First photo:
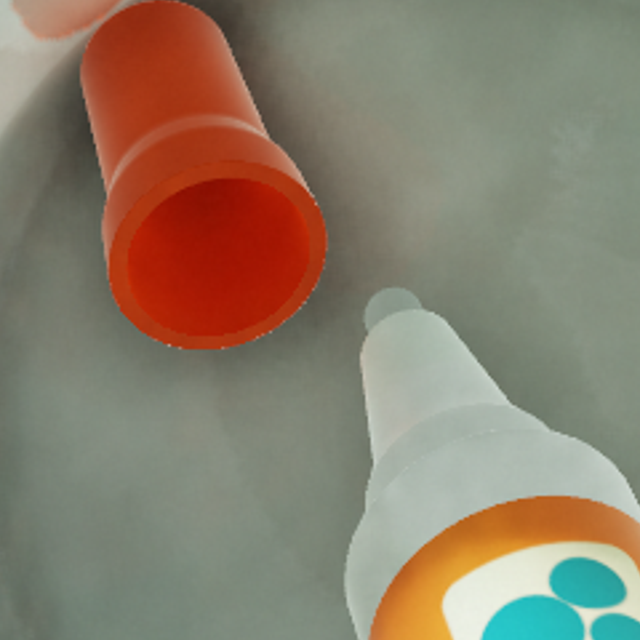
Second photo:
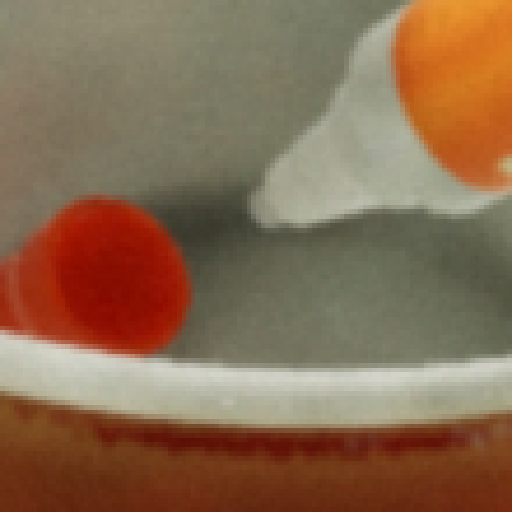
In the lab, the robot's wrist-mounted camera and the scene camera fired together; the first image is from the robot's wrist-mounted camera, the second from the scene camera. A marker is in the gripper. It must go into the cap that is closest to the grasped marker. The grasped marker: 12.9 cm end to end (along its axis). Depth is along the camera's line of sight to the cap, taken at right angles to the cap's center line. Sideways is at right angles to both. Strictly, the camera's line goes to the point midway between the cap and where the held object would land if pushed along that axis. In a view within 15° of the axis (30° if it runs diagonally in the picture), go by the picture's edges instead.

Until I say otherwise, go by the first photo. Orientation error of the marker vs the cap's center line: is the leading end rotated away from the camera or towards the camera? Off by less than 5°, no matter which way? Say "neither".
neither
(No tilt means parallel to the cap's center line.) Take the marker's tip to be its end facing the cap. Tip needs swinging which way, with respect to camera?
Toward the camera.
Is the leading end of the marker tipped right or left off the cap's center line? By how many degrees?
1° right
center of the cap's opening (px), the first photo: (219, 258)
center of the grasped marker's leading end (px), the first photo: (389, 305)
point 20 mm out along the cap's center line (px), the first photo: (281, 442)
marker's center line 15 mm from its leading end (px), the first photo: (447, 446)
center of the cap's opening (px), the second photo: (118, 276)
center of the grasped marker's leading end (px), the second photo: (261, 211)
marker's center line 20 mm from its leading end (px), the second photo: (394, 137)
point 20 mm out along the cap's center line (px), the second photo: (243, 218)
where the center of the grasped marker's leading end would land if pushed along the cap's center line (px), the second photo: (191, 244)
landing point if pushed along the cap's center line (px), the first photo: (345, 208)
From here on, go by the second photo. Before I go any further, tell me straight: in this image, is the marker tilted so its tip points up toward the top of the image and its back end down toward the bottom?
No
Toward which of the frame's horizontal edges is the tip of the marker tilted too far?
Toward the bottom edge
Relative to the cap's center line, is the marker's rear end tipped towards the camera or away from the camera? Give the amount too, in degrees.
1° towards
